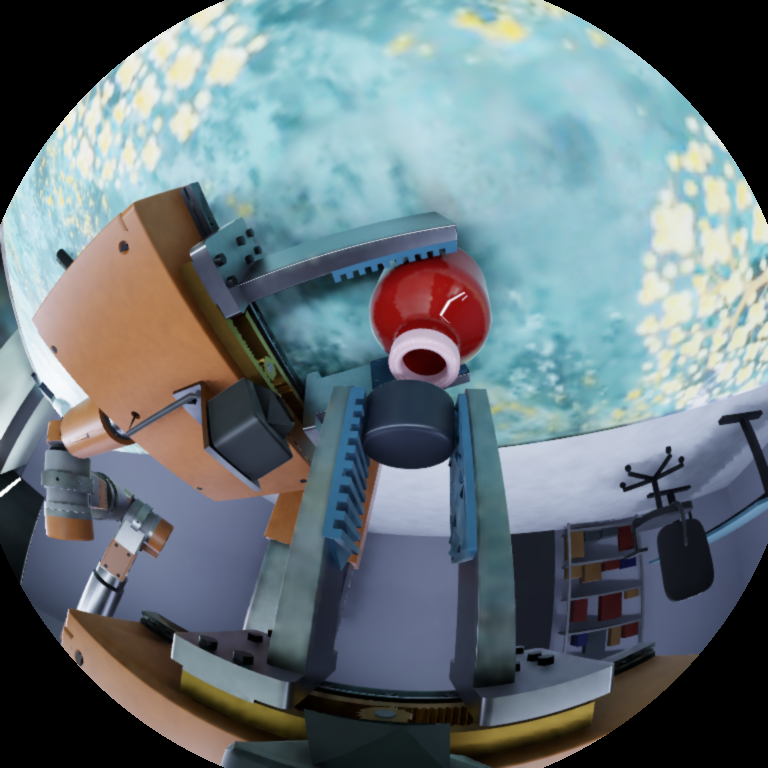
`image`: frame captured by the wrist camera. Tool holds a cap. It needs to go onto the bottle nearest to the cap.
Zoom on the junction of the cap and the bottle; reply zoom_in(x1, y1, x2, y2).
zoom_in(320, 300, 530, 510)
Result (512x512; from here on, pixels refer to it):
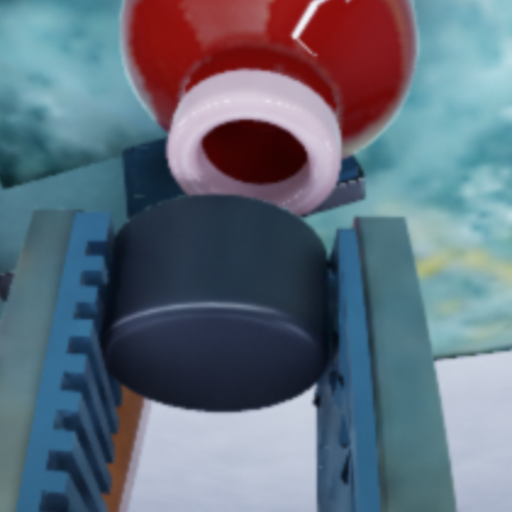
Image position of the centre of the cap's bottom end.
[218, 264]
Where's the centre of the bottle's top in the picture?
[251, 167]
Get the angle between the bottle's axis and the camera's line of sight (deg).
45°
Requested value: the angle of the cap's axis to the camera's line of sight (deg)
54°
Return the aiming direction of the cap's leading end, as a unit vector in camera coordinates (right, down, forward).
[0.09, -0.76, 0.65]
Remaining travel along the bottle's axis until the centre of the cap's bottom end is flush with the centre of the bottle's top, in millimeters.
11.2 mm
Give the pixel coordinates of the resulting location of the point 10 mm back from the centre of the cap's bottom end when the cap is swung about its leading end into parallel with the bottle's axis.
[206, 335]
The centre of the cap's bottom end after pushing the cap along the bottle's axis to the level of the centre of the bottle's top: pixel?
[230, 196]
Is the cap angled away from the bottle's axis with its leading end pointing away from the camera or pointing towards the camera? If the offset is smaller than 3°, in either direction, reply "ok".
ok
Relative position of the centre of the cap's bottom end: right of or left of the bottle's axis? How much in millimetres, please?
Left, 2.0 mm
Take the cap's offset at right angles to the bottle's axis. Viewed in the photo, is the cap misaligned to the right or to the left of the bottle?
Left
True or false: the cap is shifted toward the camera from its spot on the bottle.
False
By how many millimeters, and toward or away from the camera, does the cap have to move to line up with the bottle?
5.7 mm toward the camera.
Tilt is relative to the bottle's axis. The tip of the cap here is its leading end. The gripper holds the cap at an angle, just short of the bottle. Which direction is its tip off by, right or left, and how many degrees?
Left, 6 degrees
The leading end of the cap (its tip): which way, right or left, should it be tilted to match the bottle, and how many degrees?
Right, 6°
